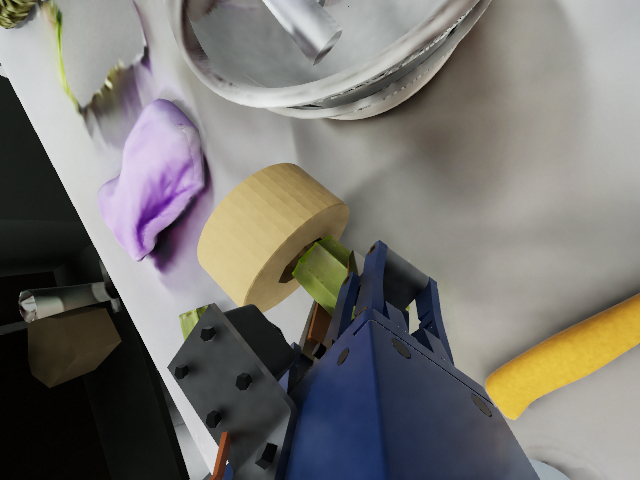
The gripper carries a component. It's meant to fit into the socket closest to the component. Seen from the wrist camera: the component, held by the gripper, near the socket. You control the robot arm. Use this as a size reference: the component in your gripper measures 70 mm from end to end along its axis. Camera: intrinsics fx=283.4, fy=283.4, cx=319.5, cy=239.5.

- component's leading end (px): [312, 256]
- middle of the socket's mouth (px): [301, 262]
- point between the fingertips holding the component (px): [345, 284]
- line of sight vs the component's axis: 72°
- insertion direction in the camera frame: [-0.72, -0.63, 0.28]
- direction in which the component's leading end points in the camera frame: [-0.70, -0.64, 0.32]
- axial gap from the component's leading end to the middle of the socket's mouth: 1.6 mm
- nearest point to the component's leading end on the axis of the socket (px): [303, 263]
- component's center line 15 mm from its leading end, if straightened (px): [327, 270]
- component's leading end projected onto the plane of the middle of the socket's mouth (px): [310, 254]
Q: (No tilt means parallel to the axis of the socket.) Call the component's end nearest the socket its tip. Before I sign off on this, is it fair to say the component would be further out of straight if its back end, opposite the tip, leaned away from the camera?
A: No
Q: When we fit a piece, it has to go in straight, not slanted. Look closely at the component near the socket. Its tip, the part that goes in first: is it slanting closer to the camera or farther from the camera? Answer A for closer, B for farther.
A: B
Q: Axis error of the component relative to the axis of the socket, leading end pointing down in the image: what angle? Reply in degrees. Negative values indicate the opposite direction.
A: -1
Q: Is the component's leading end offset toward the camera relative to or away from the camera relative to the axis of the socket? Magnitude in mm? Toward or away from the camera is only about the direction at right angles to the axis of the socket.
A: Can't tell exactly from this view: somewhere between 3.0 mm toward and 8.0 mm away. I'd look again from closer, or from another side.
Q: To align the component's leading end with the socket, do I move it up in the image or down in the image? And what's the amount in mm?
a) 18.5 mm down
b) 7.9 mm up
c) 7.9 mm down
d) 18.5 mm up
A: c
